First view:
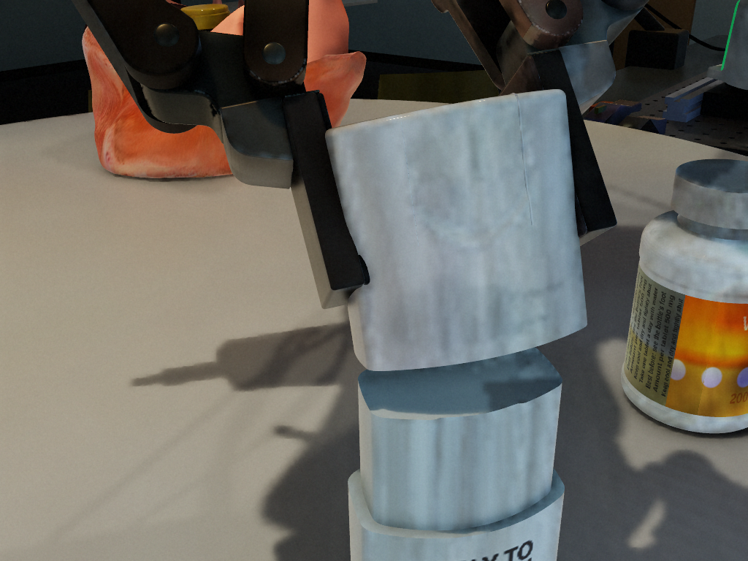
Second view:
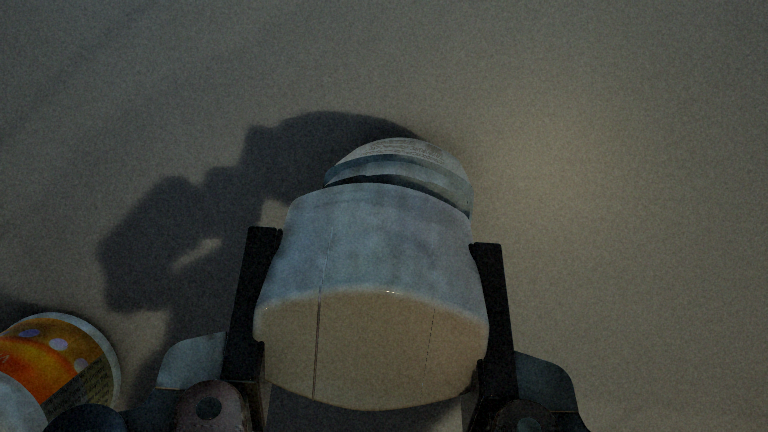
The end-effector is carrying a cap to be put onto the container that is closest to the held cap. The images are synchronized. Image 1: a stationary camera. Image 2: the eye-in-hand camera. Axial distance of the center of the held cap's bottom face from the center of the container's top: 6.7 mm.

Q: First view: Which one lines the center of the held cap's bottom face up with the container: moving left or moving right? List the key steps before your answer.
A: Leading end at (468, 338), container at (458, 376)
Gap along the axis ≈ 6.7 mm
Pushed straight on, it lands at (467, 366)
Its miss has a component of 8.4 px right
Scale that way ≈ 5.03 px/mm
Offset = 8.4 / 5.03 = 1.7 mm
=> Left

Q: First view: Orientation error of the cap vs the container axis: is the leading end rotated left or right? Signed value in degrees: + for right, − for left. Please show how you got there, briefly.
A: Leading end at (468, 338)
30 mm back along its center line: (447, 188)
If it were straight, that would be at (474, 195)
The difference has a component of 27.7 px left
At about 5.42 px/mm, that's 27.7 / 5.42 = 5.1 mm
Its rear end leans asin(5.1 / 30) = 10° that way, so its leading end points right
=> 10

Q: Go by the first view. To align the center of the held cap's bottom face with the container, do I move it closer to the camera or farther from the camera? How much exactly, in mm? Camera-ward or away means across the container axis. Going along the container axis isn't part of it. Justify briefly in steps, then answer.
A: Leading end at (468, 338), container at (458, 376)
Gap along the axis ≈ 6.7 mm
Pushed straight on, it lands at (467, 366)
Its miss has a component of 10.2 px farther from the camera
Scale that way ≈ 2.75 px/mm
Offset = 10.2 / 2.75 = 3.7 mm
=> 3.7 mm closer

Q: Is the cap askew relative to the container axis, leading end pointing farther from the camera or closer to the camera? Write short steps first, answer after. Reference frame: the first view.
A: If it were straight, the cap would be seen about 59° from end-on
It's seen about 73° from end-on
Its rear end leans 73 - 59 = 14° farther from the camera, so its leading end points closer to the camera
=> Closer
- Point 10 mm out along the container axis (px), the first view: (460, 333)
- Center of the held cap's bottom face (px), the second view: (377, 238)
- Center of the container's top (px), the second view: (391, 223)
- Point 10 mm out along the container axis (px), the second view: (389, 231)
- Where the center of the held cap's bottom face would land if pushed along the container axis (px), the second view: (379, 232)

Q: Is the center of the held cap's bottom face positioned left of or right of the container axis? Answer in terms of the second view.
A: Left

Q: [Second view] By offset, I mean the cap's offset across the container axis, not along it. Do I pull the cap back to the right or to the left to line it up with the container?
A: right

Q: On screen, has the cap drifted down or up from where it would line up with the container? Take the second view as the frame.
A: Down

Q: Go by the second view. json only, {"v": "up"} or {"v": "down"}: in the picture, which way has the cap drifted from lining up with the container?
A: {"v": "down"}
